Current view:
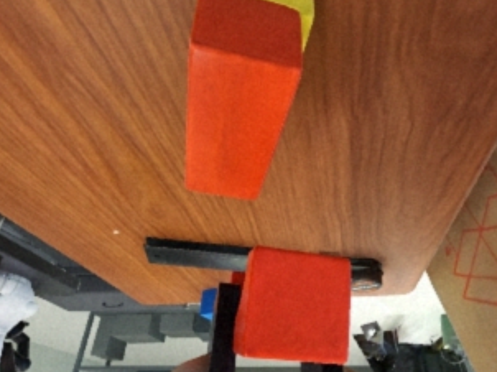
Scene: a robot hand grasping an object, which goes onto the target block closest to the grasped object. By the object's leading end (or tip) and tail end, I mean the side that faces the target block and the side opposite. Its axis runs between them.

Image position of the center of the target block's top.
(232, 143)
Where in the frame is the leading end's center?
(279, 267)
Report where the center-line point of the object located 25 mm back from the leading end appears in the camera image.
(273, 339)
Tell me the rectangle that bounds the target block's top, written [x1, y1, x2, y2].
[183, 43, 305, 202]
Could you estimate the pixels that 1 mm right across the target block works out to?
3.2
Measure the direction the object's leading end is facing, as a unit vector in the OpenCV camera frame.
[0.08, -0.95, 0.29]
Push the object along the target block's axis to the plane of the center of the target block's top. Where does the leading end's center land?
(279, 204)
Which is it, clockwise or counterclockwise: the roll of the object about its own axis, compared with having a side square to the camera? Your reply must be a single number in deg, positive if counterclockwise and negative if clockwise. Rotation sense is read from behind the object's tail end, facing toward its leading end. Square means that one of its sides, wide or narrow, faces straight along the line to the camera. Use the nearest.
-13
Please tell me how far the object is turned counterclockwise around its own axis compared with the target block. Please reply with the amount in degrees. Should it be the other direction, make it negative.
0
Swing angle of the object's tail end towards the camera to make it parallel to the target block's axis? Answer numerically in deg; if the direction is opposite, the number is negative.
14
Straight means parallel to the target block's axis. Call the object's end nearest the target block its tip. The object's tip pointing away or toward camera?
toward
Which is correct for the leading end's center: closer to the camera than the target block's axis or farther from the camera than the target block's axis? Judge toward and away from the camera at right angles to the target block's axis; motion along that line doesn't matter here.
Farther
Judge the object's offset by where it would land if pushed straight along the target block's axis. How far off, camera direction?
32.1 mm too far from the camera.
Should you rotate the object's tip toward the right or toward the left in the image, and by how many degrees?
Toward the left, 3°
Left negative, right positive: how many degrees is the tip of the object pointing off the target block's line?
3°
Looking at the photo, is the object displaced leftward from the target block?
No
